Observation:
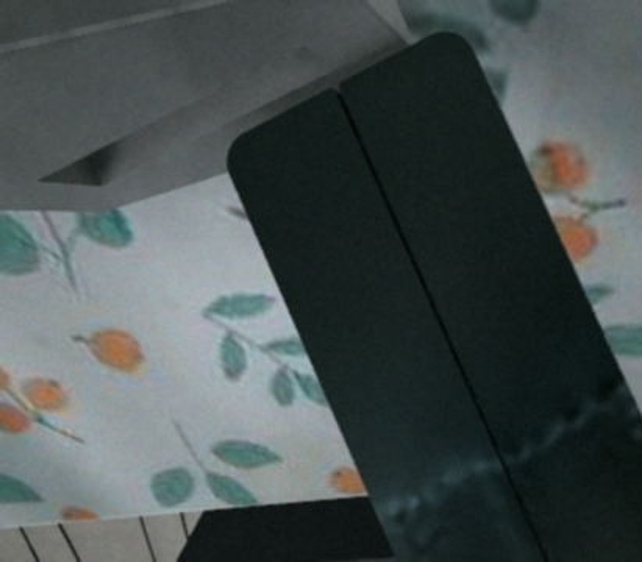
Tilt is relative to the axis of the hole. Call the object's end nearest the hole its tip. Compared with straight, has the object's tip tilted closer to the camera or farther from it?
Farther from the camera.

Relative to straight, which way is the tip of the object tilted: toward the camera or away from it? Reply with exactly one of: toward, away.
away

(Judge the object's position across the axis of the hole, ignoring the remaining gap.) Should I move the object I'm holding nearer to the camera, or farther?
I should move it nearer.

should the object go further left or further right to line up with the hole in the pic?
further left

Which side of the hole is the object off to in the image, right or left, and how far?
Right, 34.0 mm
